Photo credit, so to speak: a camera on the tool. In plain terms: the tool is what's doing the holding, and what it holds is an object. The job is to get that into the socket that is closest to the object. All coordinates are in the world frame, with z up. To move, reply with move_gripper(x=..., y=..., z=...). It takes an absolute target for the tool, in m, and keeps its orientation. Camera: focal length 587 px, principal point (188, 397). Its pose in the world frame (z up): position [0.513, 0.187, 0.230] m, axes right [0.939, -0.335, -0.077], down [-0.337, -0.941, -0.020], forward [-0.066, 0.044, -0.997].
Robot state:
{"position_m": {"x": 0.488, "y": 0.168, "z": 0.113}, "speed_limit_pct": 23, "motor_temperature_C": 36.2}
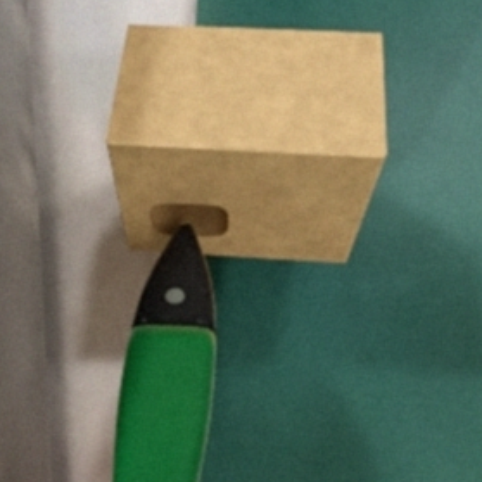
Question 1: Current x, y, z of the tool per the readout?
{"x": 0.488, "y": 0.168, "z": 0.113}
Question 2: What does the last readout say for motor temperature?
36.2 C
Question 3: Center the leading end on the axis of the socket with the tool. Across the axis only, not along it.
move_gripper(x=0.488, y=0.168, z=0.113)
